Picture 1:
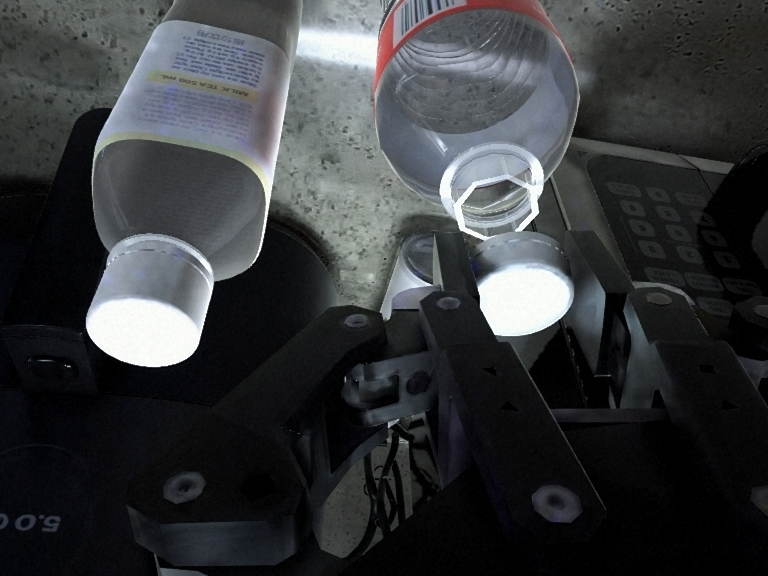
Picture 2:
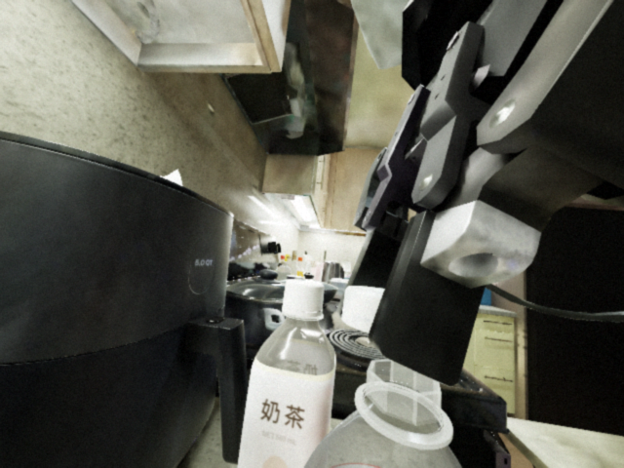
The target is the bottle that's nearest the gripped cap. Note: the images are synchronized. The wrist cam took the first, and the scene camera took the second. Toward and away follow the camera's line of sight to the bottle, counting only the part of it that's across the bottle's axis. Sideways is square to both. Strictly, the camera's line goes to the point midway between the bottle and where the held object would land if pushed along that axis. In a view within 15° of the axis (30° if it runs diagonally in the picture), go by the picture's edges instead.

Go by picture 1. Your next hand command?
Move the gripped cap 8.7 mm towards the camera. Then slide it straight on.
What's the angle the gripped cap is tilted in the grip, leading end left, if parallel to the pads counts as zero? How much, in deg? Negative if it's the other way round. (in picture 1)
1
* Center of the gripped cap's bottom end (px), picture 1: [512, 271]
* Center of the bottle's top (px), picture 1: [497, 209]
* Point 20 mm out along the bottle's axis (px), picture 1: [509, 260]
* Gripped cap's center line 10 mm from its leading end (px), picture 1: [519, 298]
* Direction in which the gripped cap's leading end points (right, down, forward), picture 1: [-0.01, -0.72, 0.70]
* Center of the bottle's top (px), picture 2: [402, 374]
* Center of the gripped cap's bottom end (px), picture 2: [385, 327]
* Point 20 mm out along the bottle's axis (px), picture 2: [405, 312]
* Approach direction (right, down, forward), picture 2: [-0.11, 0.99, -0.12]
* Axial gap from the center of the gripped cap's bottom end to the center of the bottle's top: 15.3 mm
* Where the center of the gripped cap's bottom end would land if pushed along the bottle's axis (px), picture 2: [381, 377]
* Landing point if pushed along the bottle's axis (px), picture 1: [503, 232]
